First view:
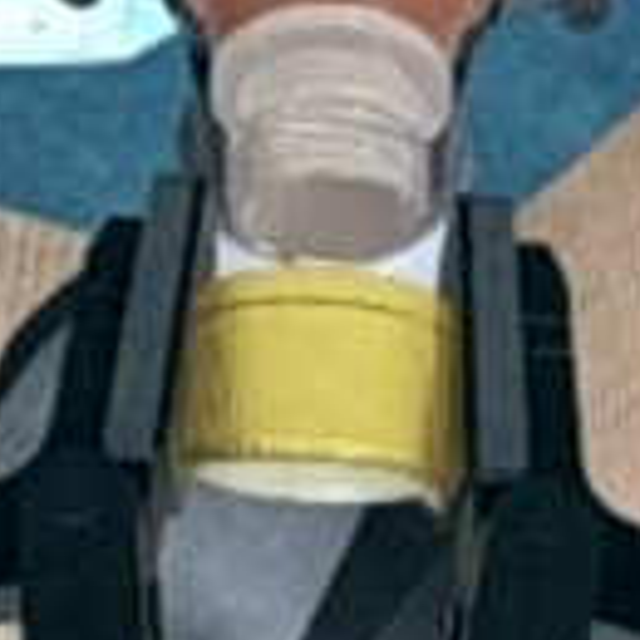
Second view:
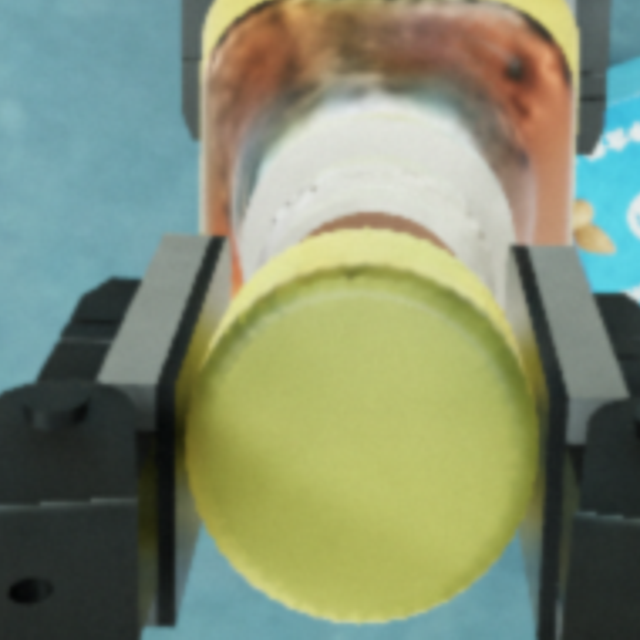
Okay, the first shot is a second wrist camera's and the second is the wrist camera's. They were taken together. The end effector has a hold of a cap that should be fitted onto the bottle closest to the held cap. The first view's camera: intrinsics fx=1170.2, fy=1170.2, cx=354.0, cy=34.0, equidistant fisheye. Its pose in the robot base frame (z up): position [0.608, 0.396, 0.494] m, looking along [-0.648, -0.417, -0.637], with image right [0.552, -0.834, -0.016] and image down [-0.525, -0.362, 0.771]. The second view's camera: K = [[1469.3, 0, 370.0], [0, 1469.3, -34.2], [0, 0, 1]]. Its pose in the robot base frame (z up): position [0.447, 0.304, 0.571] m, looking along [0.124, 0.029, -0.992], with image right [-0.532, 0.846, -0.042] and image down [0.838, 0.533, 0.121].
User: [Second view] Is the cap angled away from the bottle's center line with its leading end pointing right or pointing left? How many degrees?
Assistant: left, 1.0°

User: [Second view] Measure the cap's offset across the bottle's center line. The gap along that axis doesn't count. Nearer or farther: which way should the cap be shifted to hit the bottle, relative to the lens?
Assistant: Nearer

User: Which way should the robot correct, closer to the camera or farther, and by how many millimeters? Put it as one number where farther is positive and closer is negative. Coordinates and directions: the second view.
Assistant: -2.5 mm

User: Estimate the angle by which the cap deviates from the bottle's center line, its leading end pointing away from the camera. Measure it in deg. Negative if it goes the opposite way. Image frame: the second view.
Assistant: +7.7

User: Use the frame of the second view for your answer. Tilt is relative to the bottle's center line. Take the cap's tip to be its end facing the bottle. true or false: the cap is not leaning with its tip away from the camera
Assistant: false
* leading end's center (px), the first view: (324, 308)
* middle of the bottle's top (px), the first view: (326, 221)
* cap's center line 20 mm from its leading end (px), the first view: (314, 471)
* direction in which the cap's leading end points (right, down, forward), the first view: [0.05, -0.85, 0.53]
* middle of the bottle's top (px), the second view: (372, 308)
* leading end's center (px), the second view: (364, 382)
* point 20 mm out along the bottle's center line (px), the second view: (363, 383)
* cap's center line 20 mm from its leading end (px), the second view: (361, 445)
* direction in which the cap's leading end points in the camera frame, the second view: [0.01, 0.01, 1.00]
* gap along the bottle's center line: 13.7 mm
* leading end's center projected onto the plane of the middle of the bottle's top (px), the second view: (370, 331)
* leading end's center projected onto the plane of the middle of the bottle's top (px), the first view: (327, 211)
